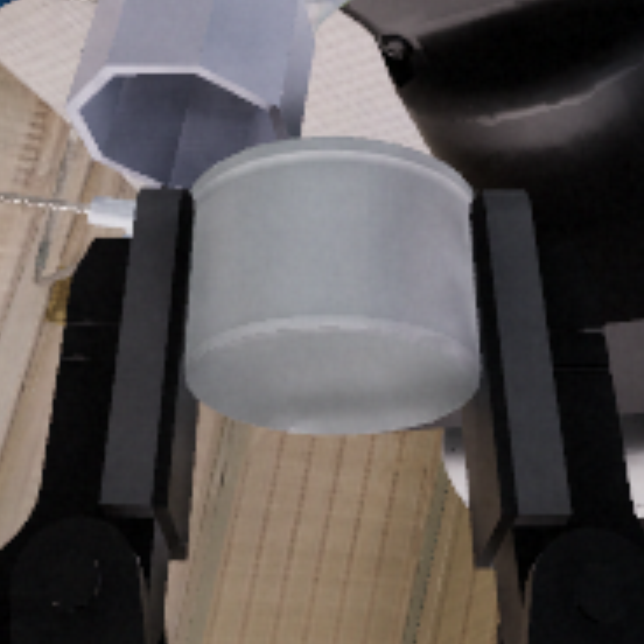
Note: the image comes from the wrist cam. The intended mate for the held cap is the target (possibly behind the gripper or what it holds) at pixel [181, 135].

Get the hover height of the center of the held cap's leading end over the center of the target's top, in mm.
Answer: 2.6 mm
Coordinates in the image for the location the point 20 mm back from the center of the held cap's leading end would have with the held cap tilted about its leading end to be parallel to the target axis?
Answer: x=308, y=371
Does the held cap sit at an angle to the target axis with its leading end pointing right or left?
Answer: left
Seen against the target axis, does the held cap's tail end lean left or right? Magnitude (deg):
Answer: right, 7°
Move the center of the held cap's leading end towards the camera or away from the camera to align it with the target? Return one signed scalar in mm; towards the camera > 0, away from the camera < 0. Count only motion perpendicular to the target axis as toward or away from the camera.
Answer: 6.5
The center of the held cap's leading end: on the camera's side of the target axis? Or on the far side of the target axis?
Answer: far side
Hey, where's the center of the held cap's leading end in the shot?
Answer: x=330, y=212
